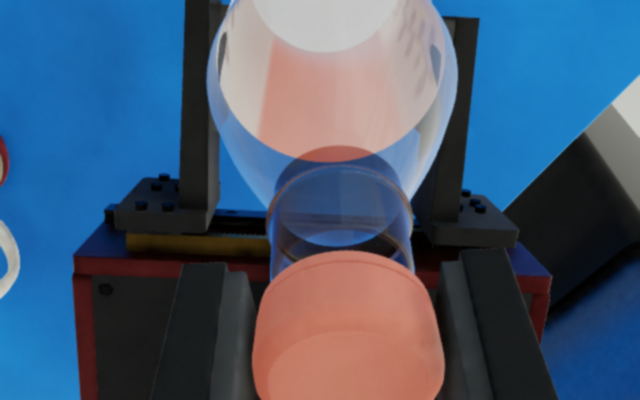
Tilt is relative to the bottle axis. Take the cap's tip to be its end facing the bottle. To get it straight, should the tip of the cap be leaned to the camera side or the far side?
Lean it 4° to the camera side.
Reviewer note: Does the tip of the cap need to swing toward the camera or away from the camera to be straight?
The tip needs to swing 4° toward the camera.
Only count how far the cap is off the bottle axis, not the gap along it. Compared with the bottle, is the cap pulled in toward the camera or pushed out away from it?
Pushed out
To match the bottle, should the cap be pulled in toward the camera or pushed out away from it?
Pulled in
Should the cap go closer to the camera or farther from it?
Closer
